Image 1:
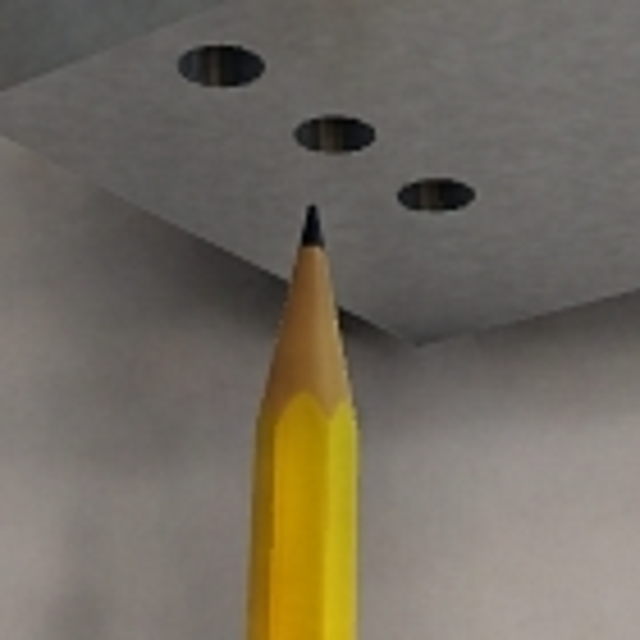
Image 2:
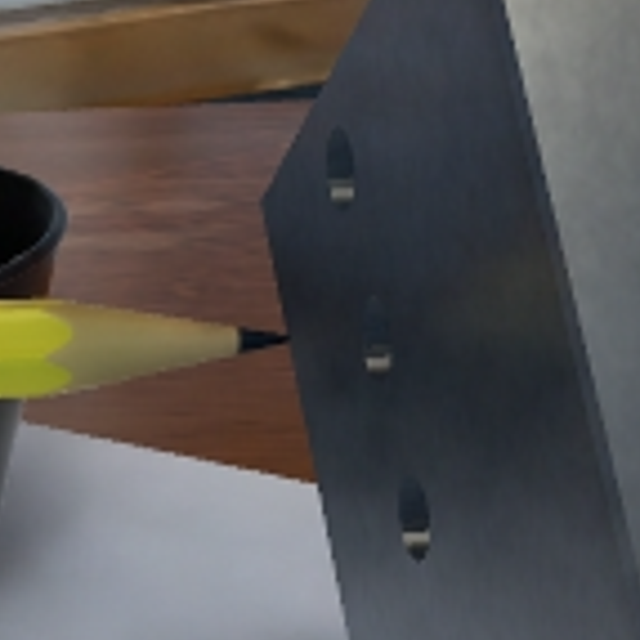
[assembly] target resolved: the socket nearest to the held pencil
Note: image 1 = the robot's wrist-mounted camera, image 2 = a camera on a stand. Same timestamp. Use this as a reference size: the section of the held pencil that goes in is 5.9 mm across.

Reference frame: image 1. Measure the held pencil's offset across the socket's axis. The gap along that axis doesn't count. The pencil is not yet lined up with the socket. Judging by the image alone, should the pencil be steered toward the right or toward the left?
Toward the right

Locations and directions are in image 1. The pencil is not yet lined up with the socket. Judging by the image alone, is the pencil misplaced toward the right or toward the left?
Toward the left

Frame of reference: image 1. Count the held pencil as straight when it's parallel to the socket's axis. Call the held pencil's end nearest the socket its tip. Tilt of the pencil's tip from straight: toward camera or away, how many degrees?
Away, 4°

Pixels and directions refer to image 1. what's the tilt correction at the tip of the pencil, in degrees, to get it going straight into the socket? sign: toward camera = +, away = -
+4°
